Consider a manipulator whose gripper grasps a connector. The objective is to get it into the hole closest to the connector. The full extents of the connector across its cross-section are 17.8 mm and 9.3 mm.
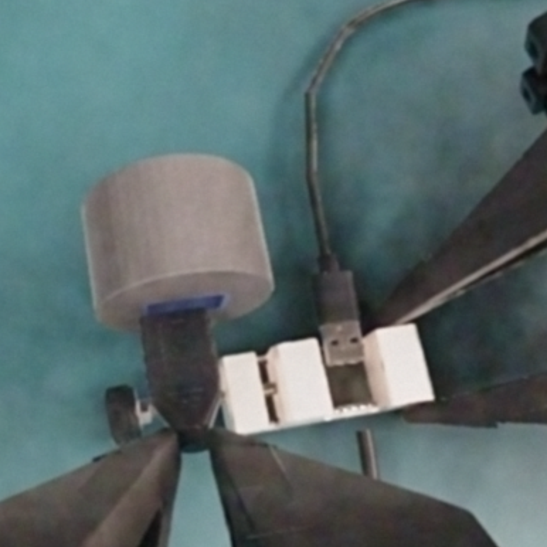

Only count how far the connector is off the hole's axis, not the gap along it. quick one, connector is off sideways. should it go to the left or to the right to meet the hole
to the right
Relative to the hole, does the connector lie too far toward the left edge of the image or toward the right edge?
It lies too far toward the left edge.
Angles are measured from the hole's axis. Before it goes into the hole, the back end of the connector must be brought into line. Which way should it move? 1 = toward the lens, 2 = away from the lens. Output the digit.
2
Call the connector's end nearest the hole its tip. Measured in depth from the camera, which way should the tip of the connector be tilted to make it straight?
Toward the camera
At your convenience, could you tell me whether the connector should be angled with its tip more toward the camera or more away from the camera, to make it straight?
Toward
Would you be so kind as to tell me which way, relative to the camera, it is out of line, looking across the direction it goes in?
Away from the camera
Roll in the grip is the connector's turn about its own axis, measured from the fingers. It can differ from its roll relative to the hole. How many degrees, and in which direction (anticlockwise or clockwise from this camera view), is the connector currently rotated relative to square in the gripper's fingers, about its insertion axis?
4°, clockwise
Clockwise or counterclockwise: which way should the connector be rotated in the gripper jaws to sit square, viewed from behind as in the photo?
Counterclockwise
